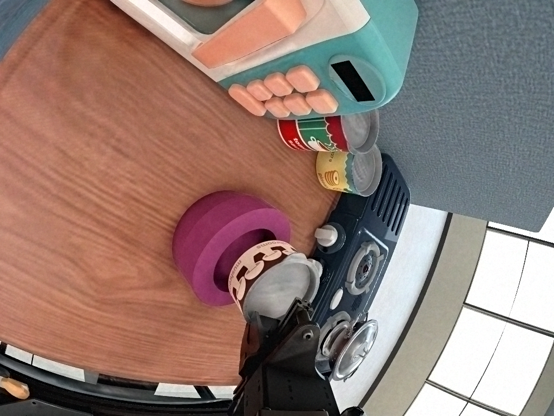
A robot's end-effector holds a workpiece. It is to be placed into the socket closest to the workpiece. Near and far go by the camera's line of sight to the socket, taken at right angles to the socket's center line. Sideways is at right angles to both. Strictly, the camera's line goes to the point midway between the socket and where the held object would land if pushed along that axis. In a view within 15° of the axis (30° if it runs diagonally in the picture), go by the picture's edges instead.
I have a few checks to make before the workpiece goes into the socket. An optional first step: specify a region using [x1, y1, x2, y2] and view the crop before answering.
[160, 160, 320, 320]
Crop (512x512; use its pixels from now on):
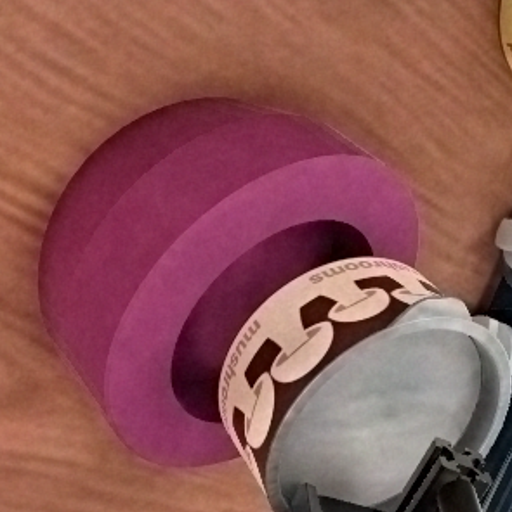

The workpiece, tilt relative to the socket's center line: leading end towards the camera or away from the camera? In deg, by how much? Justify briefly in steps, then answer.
If it were straight, the workpiece would be seen about 61° from end-on
It's seen about 45° from end-on
Its tail end leans 61 - 45 = 16° towards the camera, so its leading end points away from the camera
Answer: Away, 16 degrees

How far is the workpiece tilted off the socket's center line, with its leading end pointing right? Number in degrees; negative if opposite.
4

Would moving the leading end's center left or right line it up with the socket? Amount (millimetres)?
Left, 2.9 mm

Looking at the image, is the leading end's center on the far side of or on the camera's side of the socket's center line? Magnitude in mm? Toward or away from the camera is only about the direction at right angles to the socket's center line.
Far side, 4.2 mm

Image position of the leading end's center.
[335, 366]

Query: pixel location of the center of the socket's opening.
[279, 327]

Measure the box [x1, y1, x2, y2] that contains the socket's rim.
[170, 219, 374, 423]

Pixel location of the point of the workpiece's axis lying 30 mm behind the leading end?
[394, 434]

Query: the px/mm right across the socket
3.7

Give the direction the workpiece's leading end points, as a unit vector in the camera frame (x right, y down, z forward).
[-0.50, -0.34, 0.80]

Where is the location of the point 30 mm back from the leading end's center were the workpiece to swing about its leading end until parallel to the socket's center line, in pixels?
[413, 439]

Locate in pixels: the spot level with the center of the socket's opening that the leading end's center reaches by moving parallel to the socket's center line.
[293, 326]

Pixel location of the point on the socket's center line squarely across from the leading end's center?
[321, 368]
